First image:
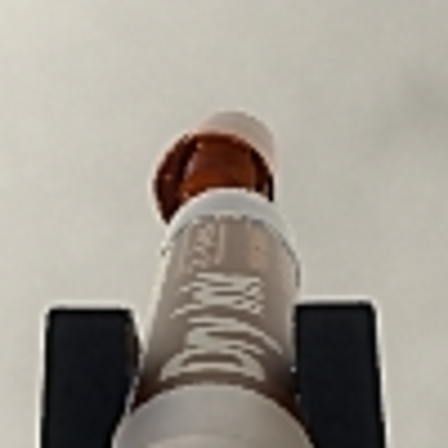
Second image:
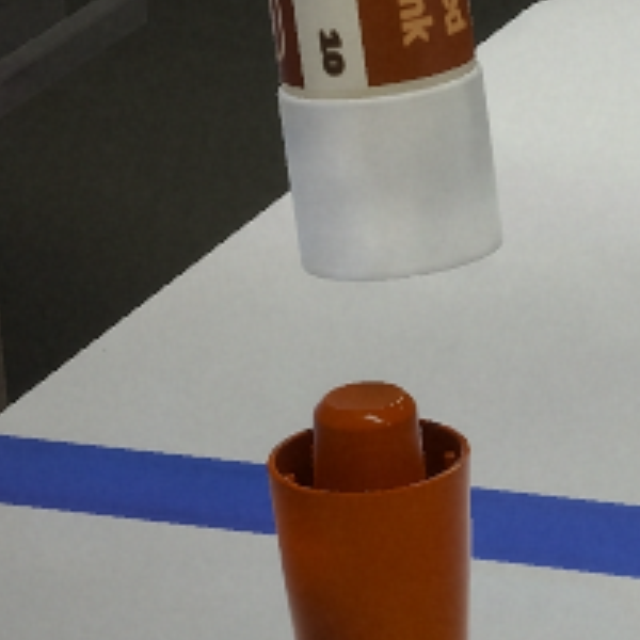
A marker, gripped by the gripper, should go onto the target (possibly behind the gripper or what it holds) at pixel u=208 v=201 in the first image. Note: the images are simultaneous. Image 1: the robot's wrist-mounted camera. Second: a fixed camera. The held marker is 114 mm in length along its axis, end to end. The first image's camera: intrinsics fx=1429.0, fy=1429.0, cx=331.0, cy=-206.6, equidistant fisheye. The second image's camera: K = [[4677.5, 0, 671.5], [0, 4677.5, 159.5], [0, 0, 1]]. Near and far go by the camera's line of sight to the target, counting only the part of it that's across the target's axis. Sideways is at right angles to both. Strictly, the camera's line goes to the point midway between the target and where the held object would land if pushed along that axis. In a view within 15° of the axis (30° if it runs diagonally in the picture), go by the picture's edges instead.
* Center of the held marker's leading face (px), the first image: [230, 251]
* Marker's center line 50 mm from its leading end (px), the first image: [221, 364]
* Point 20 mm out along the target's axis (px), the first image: [188, 242]
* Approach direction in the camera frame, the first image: [0.05, 0.01, 1.00]
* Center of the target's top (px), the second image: [363, 396]
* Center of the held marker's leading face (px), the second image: [403, 254]
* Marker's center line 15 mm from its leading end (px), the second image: [381, 89]
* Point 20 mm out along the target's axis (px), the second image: [347, 182]
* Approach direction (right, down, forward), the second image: [0.05, 0.94, 0.33]
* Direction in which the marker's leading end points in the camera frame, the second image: [0.12, 0.97, 0.23]
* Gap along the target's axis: 12 mm
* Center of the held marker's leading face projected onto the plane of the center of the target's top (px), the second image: [412, 376]
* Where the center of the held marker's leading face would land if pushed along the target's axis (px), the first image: [240, 227]
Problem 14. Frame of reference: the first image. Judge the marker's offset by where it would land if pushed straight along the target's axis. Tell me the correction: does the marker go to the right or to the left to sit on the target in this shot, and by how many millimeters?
To the left, 6 millimeters
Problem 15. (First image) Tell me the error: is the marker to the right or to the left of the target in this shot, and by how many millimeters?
To the right, 6 millimeters
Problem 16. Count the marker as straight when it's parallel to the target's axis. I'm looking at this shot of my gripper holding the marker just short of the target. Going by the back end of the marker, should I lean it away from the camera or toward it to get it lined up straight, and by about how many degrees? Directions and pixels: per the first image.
Away from the camera, 6°
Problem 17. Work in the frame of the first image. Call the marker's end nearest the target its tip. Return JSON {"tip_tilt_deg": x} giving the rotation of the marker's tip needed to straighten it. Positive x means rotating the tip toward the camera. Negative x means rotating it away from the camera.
{"tip_tilt_deg": 6}
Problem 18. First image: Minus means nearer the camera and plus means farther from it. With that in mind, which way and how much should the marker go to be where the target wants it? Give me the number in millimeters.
-2 mm
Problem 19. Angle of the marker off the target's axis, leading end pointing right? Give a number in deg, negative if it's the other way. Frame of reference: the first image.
-4
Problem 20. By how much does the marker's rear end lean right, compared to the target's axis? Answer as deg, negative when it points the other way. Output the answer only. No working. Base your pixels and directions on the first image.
4
